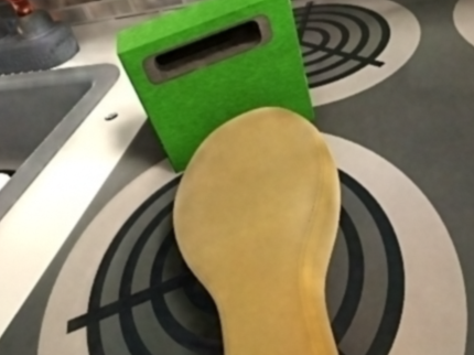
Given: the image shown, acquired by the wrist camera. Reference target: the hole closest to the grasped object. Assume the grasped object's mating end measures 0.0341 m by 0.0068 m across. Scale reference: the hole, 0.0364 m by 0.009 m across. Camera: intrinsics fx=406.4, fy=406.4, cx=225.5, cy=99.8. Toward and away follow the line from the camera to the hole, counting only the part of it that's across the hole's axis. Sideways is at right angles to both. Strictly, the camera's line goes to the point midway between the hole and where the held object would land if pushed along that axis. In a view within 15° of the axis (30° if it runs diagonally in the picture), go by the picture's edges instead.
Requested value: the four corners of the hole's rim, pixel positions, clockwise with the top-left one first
(151, 57), (256, 18), (263, 42), (161, 80)

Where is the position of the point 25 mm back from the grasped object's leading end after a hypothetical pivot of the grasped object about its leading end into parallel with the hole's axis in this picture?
(265, 170)

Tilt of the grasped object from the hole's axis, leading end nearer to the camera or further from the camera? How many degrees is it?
1 degree nearer

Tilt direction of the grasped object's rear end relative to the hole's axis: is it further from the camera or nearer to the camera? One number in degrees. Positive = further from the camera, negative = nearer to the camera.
1

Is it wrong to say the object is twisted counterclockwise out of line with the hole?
No

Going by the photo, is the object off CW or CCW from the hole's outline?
It's off 13° CCW.

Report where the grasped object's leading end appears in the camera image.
(240, 120)

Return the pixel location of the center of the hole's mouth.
(208, 49)

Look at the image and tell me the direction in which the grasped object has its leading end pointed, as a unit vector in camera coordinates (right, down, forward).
[-0.07, -0.56, 0.82]

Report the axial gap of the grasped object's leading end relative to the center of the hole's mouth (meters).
0.018

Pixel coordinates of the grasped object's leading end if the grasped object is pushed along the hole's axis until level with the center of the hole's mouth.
(227, 92)

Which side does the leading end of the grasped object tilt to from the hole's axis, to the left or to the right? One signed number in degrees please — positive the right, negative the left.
10

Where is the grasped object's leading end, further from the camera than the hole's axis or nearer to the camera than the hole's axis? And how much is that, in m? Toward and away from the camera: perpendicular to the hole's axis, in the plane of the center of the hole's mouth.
0.018 m further

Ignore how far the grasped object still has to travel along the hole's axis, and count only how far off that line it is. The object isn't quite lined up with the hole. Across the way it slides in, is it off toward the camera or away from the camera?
away

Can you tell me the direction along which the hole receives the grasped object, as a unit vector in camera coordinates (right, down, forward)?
[-0.23, -0.49, 0.84]

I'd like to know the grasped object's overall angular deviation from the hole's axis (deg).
10
